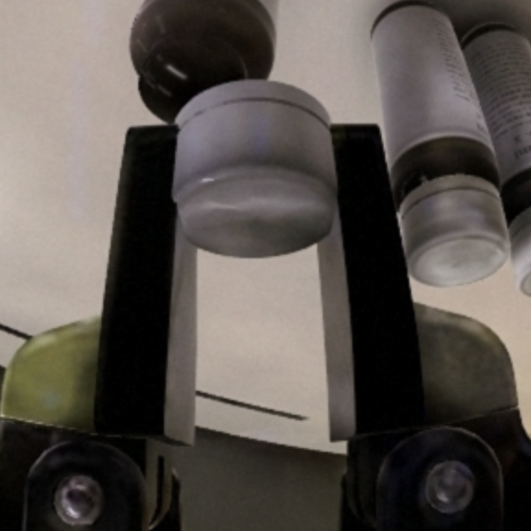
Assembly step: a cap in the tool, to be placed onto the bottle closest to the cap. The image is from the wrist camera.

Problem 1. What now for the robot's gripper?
Swing the cap's back end 7 deg left, pivoting on its leading end. Move the cap 9.8 mm left and 2.7 mm away from the camera. Then guide it straight on.
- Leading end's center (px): (252, 135)
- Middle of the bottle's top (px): (190, 93)
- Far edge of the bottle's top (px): (185, 129)
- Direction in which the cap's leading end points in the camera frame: [-0.01, -0.80, 0.60]
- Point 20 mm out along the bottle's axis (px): (162, 201)
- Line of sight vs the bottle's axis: 43 deg
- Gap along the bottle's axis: 8.6 mm
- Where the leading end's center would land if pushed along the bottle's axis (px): (258, 92)
